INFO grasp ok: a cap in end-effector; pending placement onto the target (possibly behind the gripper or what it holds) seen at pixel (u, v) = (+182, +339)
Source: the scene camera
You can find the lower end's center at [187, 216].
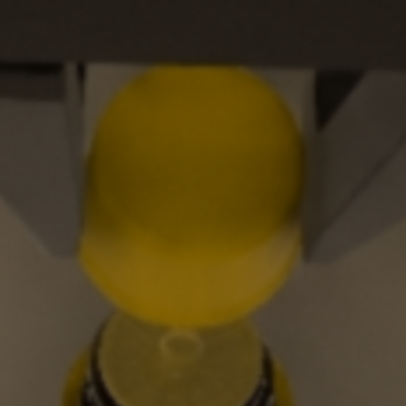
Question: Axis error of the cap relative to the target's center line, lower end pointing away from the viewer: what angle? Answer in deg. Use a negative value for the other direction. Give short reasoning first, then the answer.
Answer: If it were straight, the cap would be seen about 30° from end-on
It's seen about 16° from end-on
Its top leans 30 - 16 = 14° toward the viewer, so its lower end points away from the viewer
Answer: 14
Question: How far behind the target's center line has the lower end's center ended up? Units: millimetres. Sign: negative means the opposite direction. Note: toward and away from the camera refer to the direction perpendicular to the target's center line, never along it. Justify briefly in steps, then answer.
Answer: Lower end at [187, 216], target at [182, 339]
Gap along the axis ≈ 10.6 mm
Pushed straight on, it lands at [183, 271]
Its miss has a component of 68.0 px away from the viewer
Scale that way ≈ 9.19 px/mm
Offset = 68.0 / 9.19 = 7.4 mm
Answer: 7.4
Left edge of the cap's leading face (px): [70, 208]
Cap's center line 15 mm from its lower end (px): [196, 170]
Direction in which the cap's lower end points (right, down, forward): [0.05, 0.28, 0.96]
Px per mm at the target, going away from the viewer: 9.3
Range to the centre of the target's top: 39.0 cm
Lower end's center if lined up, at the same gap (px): [185, 285]
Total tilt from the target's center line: 14 deg
